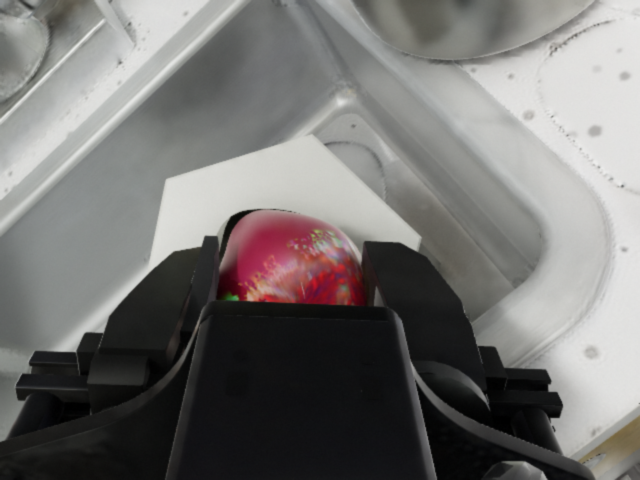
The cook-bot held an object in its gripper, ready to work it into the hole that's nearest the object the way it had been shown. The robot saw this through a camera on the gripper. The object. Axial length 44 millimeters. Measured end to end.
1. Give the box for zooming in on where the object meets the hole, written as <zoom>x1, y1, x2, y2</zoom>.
<zoom>100, 150, 420, 470</zoom>
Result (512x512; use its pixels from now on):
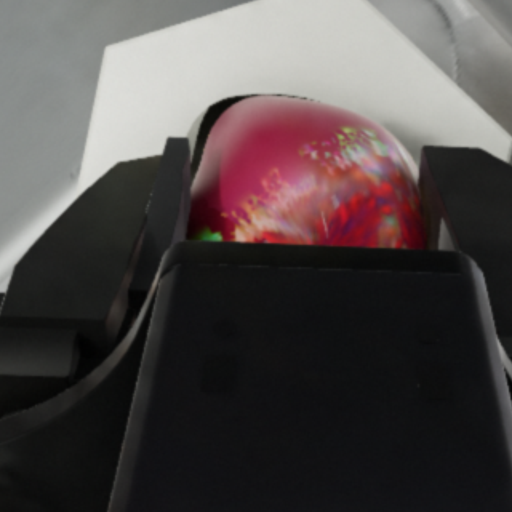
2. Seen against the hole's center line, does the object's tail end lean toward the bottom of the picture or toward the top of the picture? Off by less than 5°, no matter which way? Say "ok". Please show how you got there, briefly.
Leading end at (305, 206)
30 mm back along its center line: (304, 241)
If it were straight, that would be at (302, 246)
The difference has a component of 4.9 px toward the top of the picture
At about 6.7 px/mm, that's 4.9 / 6.7 = 0.7 mm
Its tail end leans asin(0.7 / 30) = 1° that way, so its leading end points toward the bottom of the picture
So: ok
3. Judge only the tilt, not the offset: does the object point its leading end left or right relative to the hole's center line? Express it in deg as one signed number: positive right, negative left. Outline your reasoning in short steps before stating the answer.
Leading end at (305, 206)
30 mm back along its center line: (304, 241)
If it were straight, that would be at (302, 246)
The difference has a component of 2.0 px right
At about 6.85 px/mm, that's 2.0 / 6.85 = 0.3 mm
Its tail end leans asin(0.3 / 30) = 1° that way, so its leading end points left
So: -1
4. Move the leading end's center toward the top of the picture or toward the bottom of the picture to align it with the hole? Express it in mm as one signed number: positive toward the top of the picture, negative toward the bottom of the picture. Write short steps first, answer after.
Leading end at (305, 206), hole at (286, 210)
Gap along the axis ≈ 2.2 mm
Pushed straight in, it lands at (305, 204)
Its miss has a component of 6.2 px toward the top of the picture
Scale that way ≈ 5.58 px/mm
Offset = 6.2 / 5.58 = 1.1 mm
So: -1.1
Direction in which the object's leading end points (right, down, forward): [-0.04, -0.11, 0.99]
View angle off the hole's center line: 11°
